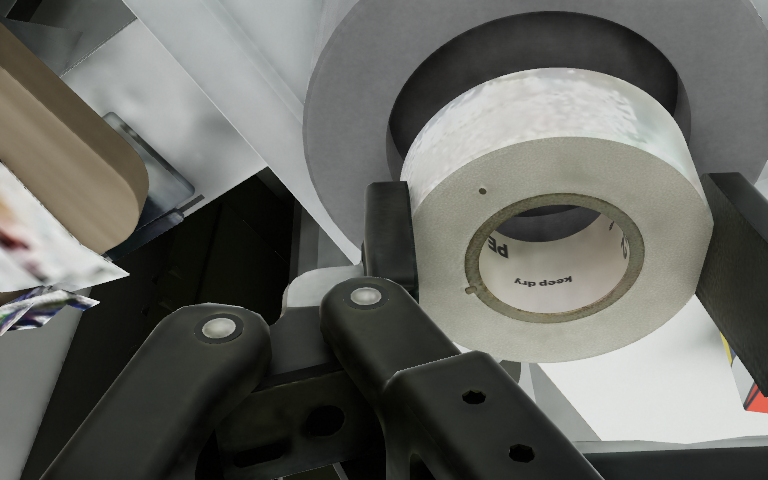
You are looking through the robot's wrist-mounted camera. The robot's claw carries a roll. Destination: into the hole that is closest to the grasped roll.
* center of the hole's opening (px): (536, 146)
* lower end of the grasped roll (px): (542, 190)
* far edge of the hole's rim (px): (551, 253)
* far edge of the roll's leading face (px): (557, 290)
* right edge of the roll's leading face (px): (690, 167)
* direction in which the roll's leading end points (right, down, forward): [0.03, -0.67, 0.75]
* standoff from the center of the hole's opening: 8.2 mm
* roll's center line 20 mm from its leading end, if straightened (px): (553, 264)
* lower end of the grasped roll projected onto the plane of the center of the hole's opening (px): (538, 164)
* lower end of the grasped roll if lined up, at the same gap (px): (540, 173)

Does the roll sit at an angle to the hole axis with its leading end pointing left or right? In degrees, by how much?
0 degrees

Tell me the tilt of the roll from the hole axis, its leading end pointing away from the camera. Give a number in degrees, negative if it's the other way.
+1

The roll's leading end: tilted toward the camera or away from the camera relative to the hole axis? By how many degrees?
away, 1 degree

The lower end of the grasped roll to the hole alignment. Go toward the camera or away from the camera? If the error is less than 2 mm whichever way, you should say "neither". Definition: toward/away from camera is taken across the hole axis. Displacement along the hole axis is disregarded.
toward

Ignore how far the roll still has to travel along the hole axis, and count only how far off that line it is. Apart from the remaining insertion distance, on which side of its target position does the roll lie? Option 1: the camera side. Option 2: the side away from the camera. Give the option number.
2
